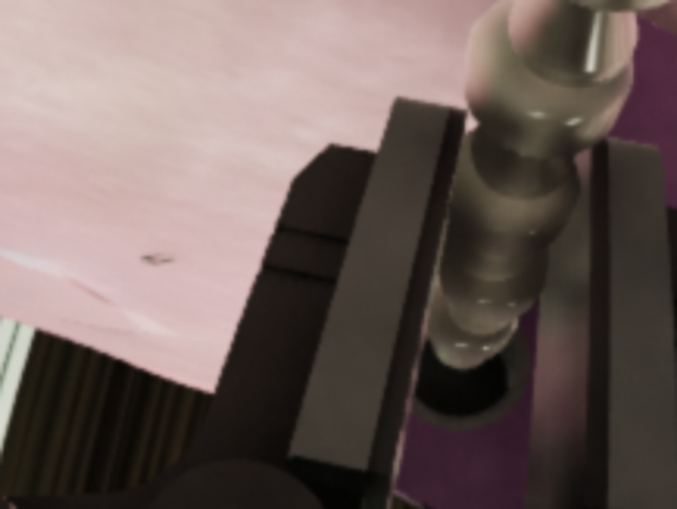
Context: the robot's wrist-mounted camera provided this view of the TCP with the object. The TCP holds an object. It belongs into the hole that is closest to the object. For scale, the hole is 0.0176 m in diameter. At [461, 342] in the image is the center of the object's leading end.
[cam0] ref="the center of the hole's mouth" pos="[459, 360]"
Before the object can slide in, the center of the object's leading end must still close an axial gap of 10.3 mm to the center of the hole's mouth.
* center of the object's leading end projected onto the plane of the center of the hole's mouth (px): [459, 359]
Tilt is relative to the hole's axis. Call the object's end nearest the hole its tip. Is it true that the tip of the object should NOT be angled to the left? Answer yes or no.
yes
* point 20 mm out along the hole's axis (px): [463, 326]
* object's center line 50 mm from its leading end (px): [515, 168]
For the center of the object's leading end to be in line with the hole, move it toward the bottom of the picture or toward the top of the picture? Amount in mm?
down, 0.2 mm
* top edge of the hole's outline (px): [459, 305]
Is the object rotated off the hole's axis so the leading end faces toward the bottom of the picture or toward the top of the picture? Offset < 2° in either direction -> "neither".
down
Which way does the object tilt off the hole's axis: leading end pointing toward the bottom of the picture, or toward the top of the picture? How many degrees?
down, 3°
